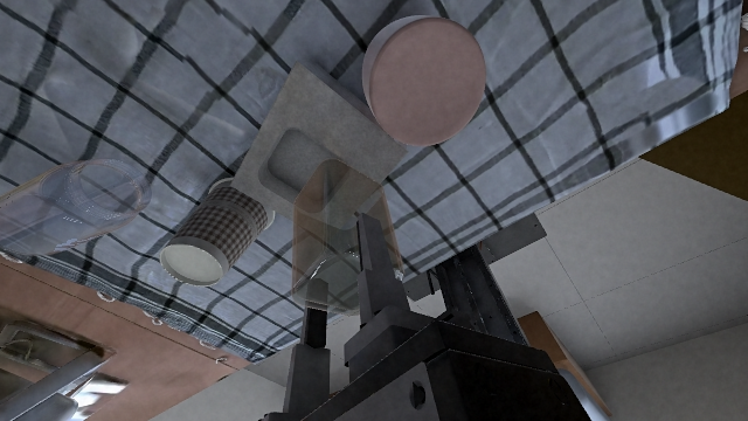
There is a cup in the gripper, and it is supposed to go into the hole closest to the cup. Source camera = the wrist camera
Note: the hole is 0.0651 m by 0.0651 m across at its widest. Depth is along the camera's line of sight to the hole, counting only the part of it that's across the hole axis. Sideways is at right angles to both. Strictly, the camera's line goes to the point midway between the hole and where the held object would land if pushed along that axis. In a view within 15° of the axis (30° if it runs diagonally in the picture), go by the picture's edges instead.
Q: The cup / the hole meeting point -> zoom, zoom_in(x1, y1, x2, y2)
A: zoom_in(180, 80, 440, 340)
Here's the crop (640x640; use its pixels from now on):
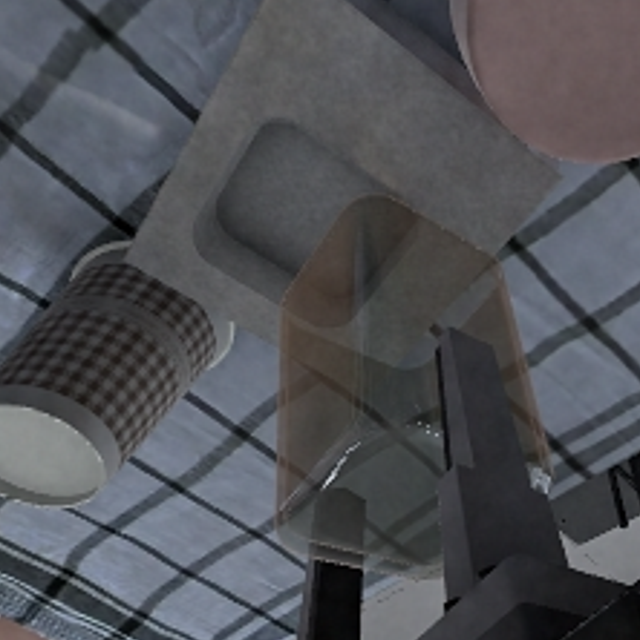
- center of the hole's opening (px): x=304, y=233
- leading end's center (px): x=393, y=292
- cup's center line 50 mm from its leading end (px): x=405, y=391
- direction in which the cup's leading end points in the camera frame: [-0.17, -0.62, 0.76]
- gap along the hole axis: 9.5 mm
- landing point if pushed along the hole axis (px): x=396, y=279
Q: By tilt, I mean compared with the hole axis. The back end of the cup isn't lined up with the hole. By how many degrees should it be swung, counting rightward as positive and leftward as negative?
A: -12°
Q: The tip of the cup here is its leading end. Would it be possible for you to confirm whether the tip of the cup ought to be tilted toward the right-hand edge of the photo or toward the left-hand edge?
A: It ought to be tilted toward the right-hand edge.
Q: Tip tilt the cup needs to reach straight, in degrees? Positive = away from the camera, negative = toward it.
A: +2°
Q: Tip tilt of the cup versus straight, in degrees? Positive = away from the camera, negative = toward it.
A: -2°
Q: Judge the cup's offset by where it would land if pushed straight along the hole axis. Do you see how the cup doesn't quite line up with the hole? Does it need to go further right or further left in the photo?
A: It needs to go further left.
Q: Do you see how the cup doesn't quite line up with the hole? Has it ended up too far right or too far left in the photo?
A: It's ended up too far right.
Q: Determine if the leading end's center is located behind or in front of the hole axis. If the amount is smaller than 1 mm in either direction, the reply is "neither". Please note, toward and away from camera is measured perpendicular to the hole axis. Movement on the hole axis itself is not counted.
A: behind
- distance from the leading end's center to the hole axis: 36.4 mm
